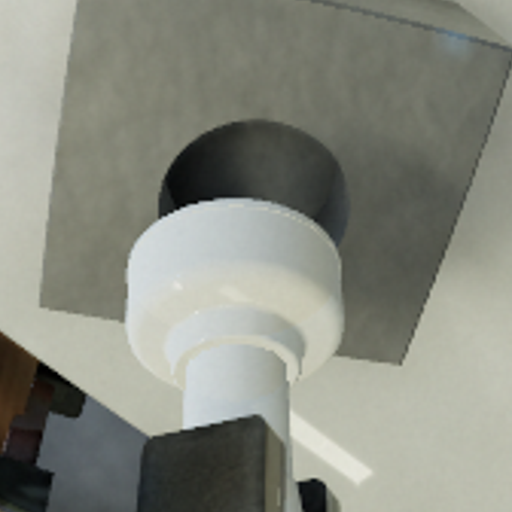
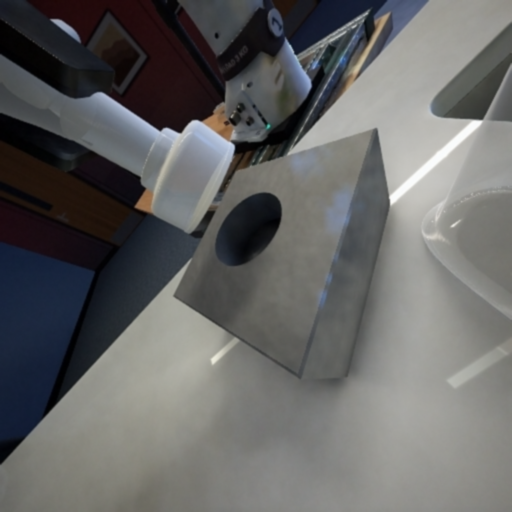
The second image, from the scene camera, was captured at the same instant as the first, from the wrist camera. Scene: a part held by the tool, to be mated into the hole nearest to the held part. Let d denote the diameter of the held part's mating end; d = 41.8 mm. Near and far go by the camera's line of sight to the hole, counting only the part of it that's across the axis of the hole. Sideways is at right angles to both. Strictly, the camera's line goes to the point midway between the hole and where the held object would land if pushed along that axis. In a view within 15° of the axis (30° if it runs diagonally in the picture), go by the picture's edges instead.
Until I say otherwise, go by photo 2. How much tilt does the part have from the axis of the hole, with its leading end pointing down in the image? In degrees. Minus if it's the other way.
-11

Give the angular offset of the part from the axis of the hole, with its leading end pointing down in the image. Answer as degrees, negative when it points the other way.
-11

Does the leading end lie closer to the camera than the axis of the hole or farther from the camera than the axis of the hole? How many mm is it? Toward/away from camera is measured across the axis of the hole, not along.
Farther, 5.1 mm

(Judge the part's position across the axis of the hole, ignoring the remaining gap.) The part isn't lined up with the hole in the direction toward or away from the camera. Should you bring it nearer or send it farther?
Nearer

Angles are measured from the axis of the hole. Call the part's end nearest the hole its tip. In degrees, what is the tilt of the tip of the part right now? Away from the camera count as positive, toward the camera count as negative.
-14°

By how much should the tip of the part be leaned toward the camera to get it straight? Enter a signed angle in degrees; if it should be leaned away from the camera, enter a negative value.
-14°

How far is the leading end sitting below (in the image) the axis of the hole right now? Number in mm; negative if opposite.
-2.3
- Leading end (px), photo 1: (234, 275)
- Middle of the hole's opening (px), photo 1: (254, 210)
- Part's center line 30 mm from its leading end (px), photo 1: (237, 405)
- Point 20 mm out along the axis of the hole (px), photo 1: (259, 255)
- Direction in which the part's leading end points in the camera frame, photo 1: [-0.03, -0.73, 0.68]
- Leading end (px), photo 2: (209, 190)
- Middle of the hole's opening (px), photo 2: (244, 227)
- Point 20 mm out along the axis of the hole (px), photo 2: (215, 202)
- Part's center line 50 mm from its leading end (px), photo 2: (65, 104)
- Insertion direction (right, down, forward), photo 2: [0.60, 0.43, 0.68]
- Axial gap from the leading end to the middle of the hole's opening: 23.1 mm
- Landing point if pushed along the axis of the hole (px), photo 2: (243, 220)
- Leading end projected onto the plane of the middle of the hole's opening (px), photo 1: (232, 221)
